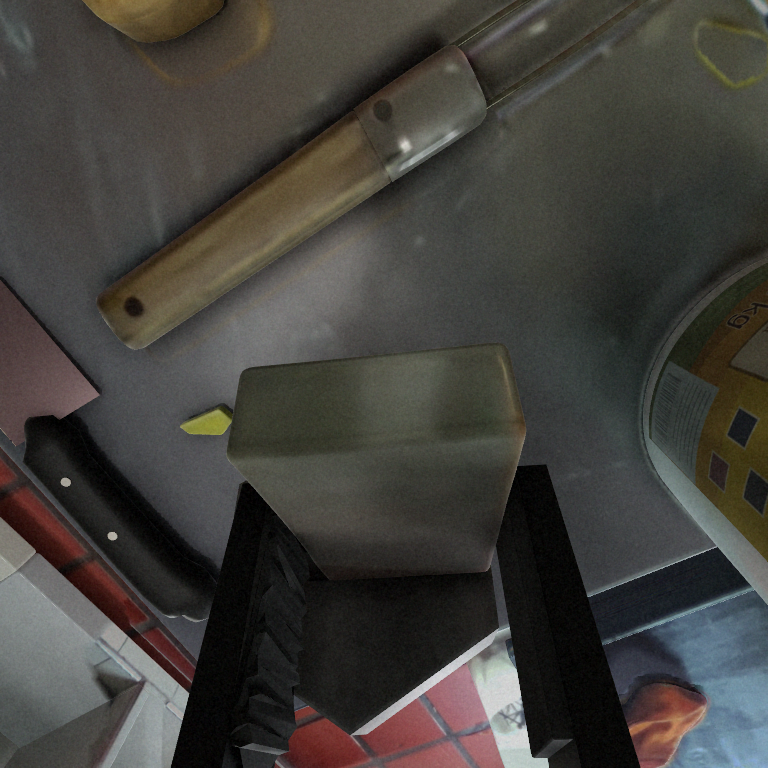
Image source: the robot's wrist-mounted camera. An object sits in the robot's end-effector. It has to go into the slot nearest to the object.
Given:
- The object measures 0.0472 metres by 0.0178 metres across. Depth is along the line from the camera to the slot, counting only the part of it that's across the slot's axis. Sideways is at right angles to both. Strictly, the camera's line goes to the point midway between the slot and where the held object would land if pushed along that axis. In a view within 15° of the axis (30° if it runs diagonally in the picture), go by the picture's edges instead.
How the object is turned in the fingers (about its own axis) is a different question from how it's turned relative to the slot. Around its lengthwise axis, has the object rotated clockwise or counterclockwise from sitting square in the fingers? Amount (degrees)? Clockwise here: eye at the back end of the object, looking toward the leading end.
0°
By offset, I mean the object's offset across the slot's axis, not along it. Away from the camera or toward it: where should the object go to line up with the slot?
Away from it
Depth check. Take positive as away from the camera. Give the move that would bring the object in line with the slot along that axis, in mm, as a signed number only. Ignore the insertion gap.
+6
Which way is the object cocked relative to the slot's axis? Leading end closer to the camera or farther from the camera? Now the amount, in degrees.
Farther, 1°
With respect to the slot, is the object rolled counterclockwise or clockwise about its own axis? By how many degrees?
Counterclockwise, 1°
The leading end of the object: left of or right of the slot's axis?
Right
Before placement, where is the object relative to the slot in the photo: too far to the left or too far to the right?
It's too far to the right.
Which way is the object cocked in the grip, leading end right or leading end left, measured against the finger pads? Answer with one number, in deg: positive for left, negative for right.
0
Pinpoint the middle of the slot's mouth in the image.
[354, 547]
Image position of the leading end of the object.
[405, 546]
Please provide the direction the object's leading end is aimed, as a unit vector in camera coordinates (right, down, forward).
[0.11, 0.56, 0.82]
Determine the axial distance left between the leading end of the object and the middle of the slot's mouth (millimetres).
1 mm
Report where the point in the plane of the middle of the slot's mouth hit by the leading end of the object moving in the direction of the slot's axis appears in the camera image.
[405, 547]
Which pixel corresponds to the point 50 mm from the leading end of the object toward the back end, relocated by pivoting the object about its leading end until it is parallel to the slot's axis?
[387, 475]
